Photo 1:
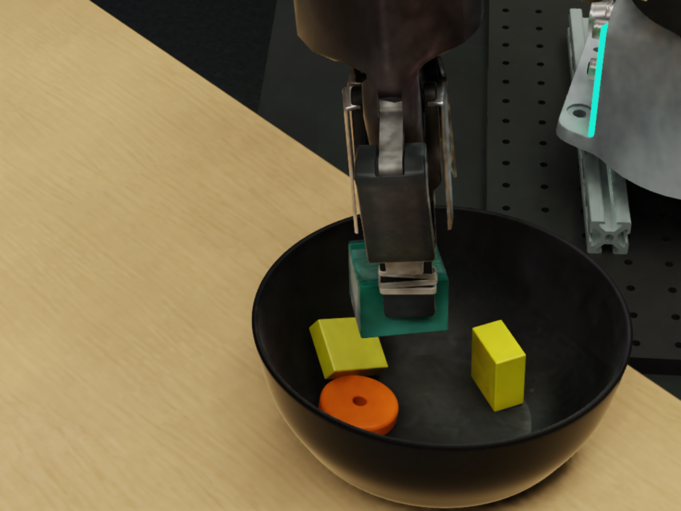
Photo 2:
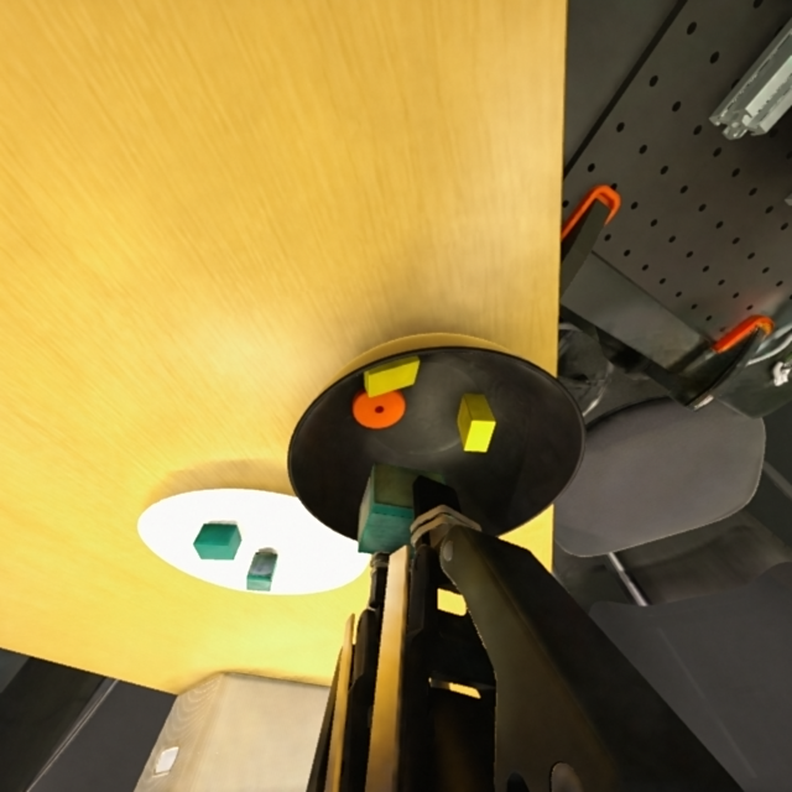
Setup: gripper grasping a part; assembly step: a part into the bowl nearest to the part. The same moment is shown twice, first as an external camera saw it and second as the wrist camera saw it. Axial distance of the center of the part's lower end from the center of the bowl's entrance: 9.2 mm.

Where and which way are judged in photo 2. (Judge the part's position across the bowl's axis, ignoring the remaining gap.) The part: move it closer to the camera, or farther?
Farther
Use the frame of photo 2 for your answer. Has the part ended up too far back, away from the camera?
No
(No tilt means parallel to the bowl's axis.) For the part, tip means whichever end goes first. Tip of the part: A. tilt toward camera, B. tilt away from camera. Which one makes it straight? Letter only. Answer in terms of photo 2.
A
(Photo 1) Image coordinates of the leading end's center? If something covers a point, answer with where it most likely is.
(397,312)
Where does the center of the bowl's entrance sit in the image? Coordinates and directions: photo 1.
(441,316)
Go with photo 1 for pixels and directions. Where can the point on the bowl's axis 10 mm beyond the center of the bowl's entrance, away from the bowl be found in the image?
(442,299)
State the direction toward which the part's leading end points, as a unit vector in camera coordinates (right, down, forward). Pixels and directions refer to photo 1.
[0.02, 0.86, 0.52]
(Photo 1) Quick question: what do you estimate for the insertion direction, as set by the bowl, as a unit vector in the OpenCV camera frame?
[-0.01, 0.79, 0.61]
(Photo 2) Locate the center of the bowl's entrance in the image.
(435,478)
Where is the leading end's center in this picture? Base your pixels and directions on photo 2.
(399,491)
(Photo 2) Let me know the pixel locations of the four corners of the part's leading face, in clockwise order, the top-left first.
(374,460), (443,473), (421,518), (359,509)
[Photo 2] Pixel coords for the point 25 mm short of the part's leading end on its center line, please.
(403,531)
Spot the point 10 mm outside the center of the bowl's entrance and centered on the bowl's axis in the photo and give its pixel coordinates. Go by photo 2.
(438,492)
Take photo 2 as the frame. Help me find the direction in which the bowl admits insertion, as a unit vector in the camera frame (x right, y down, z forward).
[-0.04, -0.57, 0.82]
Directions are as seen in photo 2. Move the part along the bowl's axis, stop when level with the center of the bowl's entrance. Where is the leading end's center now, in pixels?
(399,478)
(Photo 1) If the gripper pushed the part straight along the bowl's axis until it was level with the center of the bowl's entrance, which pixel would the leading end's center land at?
(396,327)
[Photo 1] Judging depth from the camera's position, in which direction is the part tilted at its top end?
Away from the camera's position
